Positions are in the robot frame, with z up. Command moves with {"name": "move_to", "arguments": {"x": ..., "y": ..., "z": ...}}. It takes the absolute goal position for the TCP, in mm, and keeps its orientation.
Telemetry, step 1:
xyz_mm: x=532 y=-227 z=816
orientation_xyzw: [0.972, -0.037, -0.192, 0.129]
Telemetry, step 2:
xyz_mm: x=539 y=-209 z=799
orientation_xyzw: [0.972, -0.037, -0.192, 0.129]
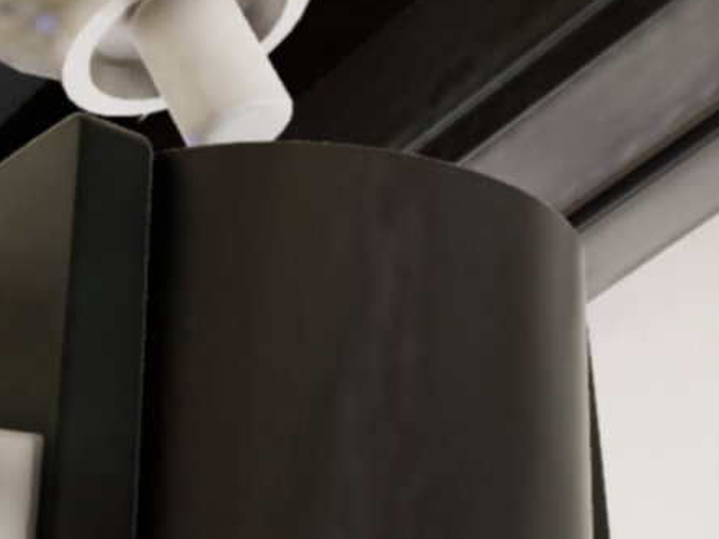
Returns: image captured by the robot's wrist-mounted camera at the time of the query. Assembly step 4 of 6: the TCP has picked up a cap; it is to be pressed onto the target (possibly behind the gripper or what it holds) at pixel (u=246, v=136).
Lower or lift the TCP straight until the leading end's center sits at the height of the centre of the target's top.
{"name": "move_to", "arguments": {"x": 539, "y": -209, "z": 783}}
